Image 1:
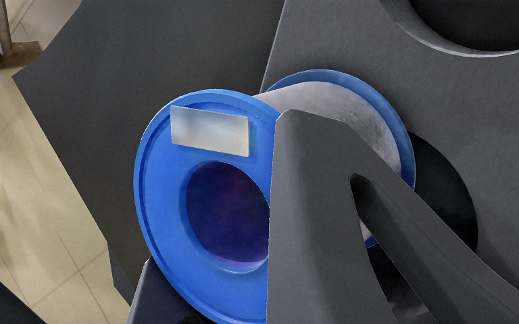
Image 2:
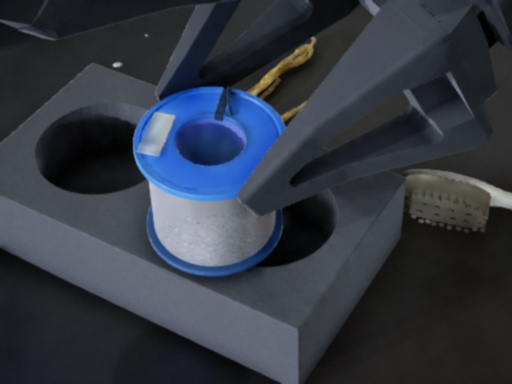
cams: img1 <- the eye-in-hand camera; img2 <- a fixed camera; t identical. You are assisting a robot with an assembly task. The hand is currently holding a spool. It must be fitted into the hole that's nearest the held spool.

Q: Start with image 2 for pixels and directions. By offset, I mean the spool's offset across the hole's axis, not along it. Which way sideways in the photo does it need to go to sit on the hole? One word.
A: right
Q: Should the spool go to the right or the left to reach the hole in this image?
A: The right
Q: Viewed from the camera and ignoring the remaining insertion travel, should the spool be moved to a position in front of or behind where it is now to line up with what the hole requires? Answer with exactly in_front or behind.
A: behind
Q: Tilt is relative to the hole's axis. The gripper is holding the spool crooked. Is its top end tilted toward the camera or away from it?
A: toward
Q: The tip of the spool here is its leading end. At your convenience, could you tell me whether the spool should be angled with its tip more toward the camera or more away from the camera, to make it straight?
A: Toward
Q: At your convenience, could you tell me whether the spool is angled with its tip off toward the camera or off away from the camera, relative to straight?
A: Away
